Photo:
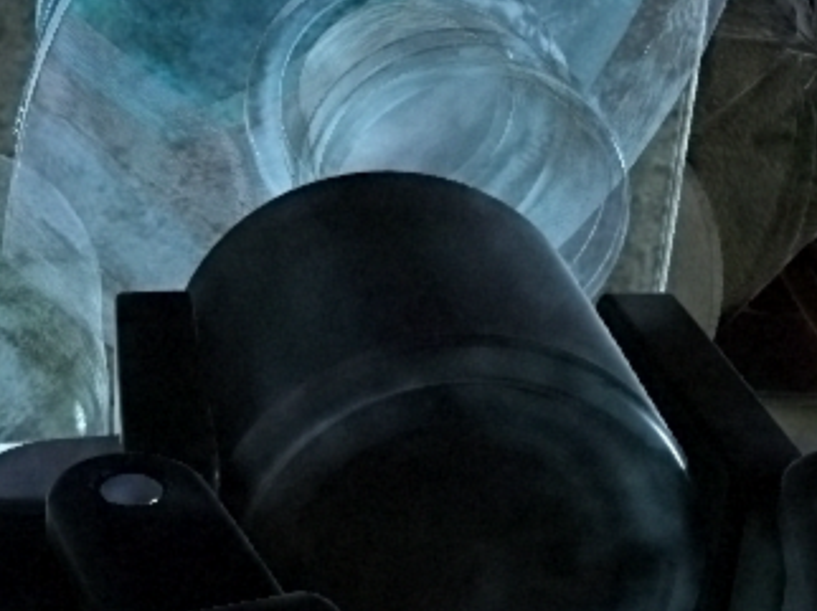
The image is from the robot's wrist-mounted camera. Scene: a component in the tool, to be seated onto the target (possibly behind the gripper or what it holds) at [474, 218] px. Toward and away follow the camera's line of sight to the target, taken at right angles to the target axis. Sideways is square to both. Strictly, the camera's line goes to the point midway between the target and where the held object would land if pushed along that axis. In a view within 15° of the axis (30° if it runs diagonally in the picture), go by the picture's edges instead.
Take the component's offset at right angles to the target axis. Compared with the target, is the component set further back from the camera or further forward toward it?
Further back
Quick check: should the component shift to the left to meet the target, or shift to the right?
It should shift to the right.
